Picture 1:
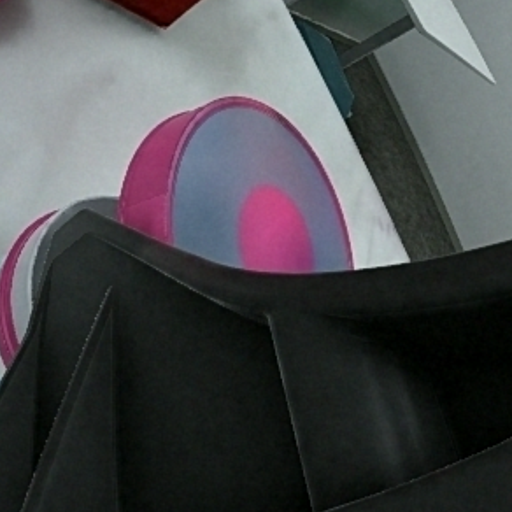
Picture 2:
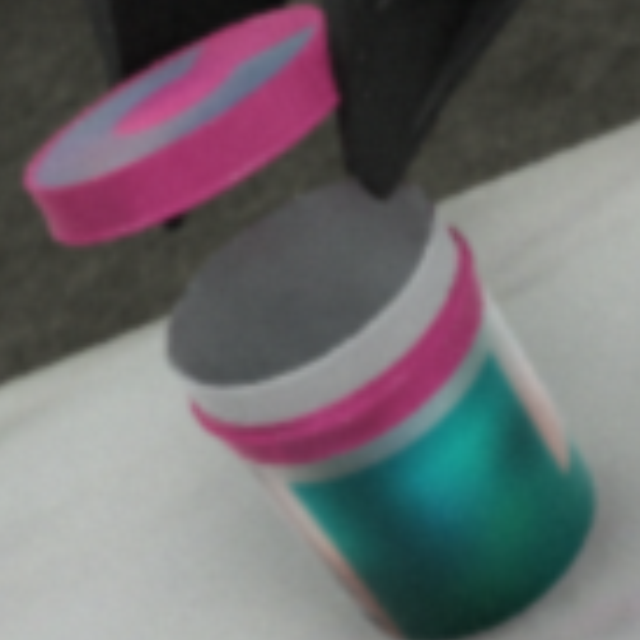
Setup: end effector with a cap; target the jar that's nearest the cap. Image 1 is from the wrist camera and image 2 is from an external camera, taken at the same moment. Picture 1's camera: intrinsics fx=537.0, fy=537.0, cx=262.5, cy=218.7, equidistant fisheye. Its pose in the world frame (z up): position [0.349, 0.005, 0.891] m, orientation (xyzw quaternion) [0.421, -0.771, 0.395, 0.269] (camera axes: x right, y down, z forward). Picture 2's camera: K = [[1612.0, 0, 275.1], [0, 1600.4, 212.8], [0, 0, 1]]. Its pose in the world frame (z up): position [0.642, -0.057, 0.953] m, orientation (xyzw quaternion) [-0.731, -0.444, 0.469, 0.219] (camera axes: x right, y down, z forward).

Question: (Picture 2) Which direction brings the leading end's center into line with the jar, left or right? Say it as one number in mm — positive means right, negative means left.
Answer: 0.6
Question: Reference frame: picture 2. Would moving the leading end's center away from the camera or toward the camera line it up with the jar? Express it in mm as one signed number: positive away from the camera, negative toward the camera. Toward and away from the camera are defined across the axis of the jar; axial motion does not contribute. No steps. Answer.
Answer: -0.3
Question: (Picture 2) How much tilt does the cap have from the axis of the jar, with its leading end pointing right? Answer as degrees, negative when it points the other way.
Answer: -3
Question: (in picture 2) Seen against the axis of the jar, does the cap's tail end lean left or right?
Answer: Right
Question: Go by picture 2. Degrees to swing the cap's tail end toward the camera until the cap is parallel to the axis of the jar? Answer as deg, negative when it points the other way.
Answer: 9
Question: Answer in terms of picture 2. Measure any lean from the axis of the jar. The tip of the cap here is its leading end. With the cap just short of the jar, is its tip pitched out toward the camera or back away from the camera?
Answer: Out toward the camera
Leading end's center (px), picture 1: (237, 257)
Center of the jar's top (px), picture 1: (136, 304)
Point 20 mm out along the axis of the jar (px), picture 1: (181, 283)
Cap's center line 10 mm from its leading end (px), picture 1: (271, 249)
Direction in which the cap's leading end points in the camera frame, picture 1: [-0.80, 0.22, 0.56]
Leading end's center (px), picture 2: (202, 145)
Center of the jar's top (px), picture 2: (296, 278)
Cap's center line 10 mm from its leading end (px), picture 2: (179, 106)
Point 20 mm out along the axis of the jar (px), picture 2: (251, 212)
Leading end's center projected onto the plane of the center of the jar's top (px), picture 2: (293, 279)
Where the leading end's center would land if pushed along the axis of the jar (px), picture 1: (138, 304)
